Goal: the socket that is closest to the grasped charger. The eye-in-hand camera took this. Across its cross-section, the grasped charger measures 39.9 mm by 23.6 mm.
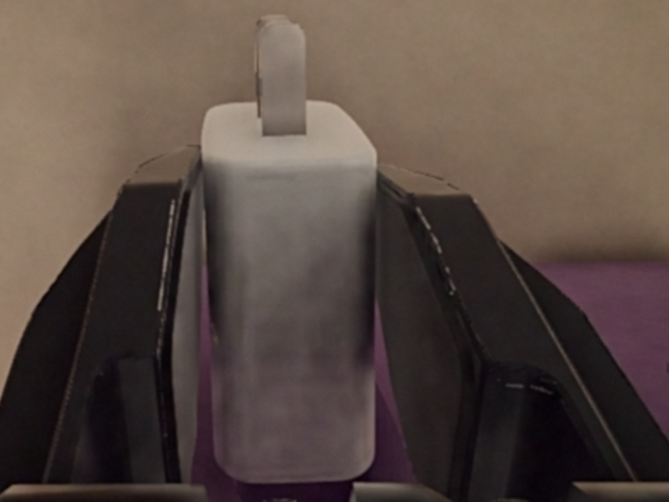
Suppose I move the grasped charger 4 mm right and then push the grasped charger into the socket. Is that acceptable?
No. Swing the grasped charger's back end 5° farther from the camera, pivoting on its leading end. Then make that move, and guide it straight in.
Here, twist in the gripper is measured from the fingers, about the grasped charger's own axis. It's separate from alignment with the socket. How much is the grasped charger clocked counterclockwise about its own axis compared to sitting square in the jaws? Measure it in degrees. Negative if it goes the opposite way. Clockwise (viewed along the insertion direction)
2
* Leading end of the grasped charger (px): [285, 396]
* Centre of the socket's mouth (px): [313, 424]
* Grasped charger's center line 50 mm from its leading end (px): [279, 92]
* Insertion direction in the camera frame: [0.01, 0.99, 0.10]
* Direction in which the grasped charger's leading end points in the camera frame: [0.03, 0.98, 0.18]
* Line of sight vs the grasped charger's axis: 57°
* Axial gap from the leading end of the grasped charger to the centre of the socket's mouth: 5 mm
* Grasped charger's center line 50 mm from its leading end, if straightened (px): [284, 88]
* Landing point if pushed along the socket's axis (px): [285, 423]
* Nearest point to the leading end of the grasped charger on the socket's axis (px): [313, 397]
